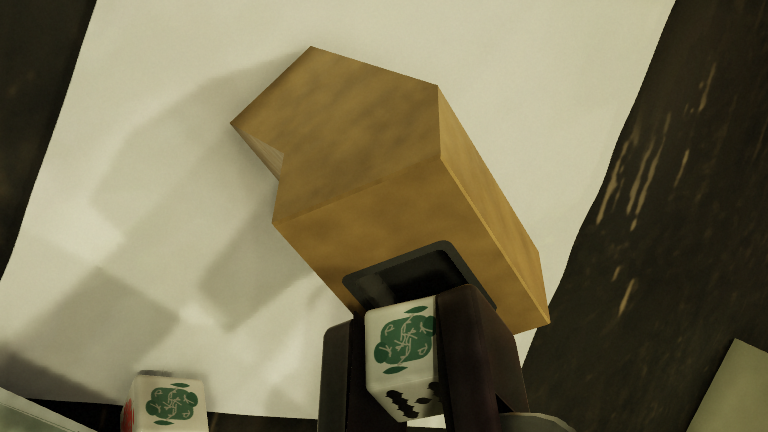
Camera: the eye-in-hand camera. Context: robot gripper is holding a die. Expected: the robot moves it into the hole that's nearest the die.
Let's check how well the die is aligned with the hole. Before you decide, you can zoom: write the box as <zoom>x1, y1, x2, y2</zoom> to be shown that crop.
<zoom>270, 130, 560, 420</zoom>
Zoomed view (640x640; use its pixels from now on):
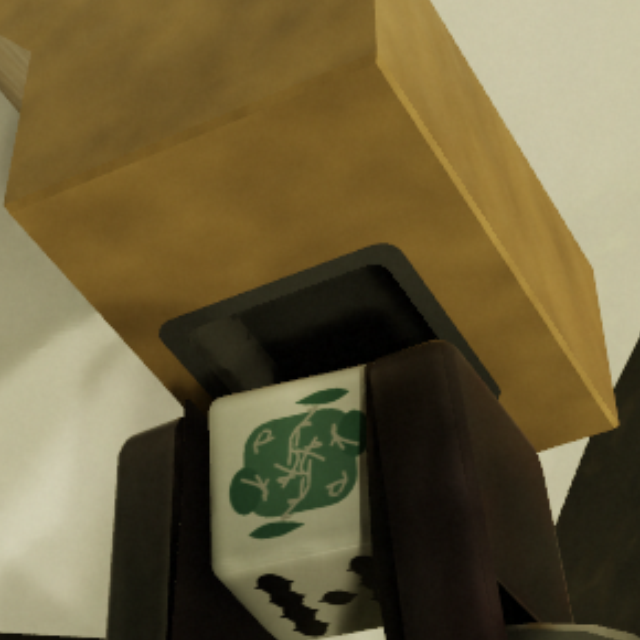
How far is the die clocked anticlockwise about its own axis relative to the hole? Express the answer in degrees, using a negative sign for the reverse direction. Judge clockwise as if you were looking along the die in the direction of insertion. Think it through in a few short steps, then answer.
Across its leading end, its midline runs from (238, 439) to (418, 399)
Matched to the hole, that would run from (244, 445) to (412, 392)
So it's rolled about 9° clockwise
Answer: -9
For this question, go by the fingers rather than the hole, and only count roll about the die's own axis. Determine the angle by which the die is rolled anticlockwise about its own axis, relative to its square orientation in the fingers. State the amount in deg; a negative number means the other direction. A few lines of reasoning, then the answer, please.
Across its leading end, its midline runs from (238, 439) to (418, 399)
Square in the fingers, that would run from (244, 445) to (413, 392)
So it's rolled about 9° clockwise
Answer: -9
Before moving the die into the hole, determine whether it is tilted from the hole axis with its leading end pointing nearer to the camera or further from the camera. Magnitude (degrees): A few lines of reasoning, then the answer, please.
Leading end at (327, 419)
10 mm back along its center line: (334, 526)
If it were straight, that would be at (328, 516)
The difference has a component of 11.7 px further from the camera
At about 7.45 px/mm, that's 11.7 / 7.45 = 1.6 mm
Its back end leans asin(1.6 / 10) = 9° that way, so its leading end points nearer to the camera
Answer: Nearer, 9°
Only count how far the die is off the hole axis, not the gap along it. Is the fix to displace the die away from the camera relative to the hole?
Yes
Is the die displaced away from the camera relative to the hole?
No
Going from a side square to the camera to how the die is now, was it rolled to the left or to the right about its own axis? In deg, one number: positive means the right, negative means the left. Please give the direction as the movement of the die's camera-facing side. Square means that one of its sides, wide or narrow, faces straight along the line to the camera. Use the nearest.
-16
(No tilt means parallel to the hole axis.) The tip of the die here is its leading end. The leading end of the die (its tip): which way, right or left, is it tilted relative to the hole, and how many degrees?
Left, 3°
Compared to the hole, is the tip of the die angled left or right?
Left.
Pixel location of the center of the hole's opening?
(332, 364)
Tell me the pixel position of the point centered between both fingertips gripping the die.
(333, 440)
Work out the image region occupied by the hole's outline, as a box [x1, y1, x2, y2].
[180, 259, 479, 457]
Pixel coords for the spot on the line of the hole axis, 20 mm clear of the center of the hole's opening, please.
(334, 553)
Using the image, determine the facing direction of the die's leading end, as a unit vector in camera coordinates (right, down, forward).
[-0.04, -0.79, 0.61]
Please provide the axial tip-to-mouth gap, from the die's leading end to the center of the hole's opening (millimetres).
8.0 mm
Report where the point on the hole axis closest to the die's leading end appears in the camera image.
(333, 435)
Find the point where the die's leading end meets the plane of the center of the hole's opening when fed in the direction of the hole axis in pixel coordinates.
(326, 348)
